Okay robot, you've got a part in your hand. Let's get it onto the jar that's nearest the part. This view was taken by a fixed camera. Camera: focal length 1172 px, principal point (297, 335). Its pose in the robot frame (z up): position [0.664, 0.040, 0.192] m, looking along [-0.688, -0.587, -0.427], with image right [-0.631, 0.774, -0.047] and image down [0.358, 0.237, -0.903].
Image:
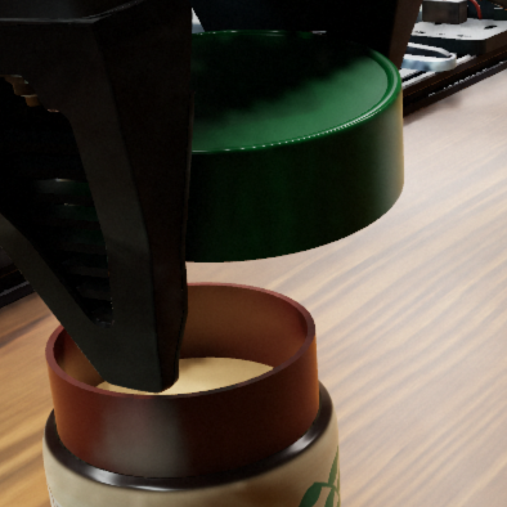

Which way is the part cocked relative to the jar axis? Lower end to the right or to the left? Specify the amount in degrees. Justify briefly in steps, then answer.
Lower end at (234, 182)
20 mm back along its center line: (226, 85)
If it were straight, that would be at (226, 81)
The difference has a component of 1.3 px to the left
At about 5.27 px/mm, that's 1.3 / 5.27 = 0.2 mm
Its upper end leans asin(0.2 / 20) = 1° that way, so its lower end points to the right
Answer: right, 1 degree
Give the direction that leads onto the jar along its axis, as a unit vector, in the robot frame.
[0.00, 0.00, -1.00]
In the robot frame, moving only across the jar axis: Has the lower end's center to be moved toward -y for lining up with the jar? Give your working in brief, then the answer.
Move to the right ≈ -13.6 mm, along [-0.71, 0.71, 0.00]
Move further from the camera ≈ 11.0 mm, along [-0.71, -0.71, 0.00]
y: -13.6 × 0.71 + 11.0 × -0.71 = -17.5 mm
Answer: yes
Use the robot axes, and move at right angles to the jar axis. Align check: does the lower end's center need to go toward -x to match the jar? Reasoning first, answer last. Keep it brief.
Move to the right ≈ -13.6 mm, along [-0.71, 0.71, 0.00]
Move further from the camera ≈ 11.0 mm, along [-0.71, -0.71, 0.00]
x: -13.6 × -0.71 + 11.0 × -0.71 = 1.8 mm
Answer: no
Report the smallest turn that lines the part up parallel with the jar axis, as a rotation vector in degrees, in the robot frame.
[4, -5, 0]
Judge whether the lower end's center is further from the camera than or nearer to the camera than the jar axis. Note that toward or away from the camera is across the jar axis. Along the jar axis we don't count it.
nearer
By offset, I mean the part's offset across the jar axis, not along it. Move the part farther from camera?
Yes
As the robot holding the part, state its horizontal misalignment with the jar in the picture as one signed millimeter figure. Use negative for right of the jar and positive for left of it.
-13.6 mm
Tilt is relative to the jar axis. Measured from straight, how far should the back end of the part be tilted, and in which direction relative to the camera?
7°, away from the camera
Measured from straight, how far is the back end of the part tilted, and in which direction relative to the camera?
7°, toward the camera
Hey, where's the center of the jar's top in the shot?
(181, 333)
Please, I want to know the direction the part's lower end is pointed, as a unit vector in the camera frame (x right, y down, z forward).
[0.05, 0.85, 0.53]
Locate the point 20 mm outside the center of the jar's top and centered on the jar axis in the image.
(172, 248)
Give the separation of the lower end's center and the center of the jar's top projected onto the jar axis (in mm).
37.1 mm
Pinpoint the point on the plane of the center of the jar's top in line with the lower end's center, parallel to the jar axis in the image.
(246, 350)
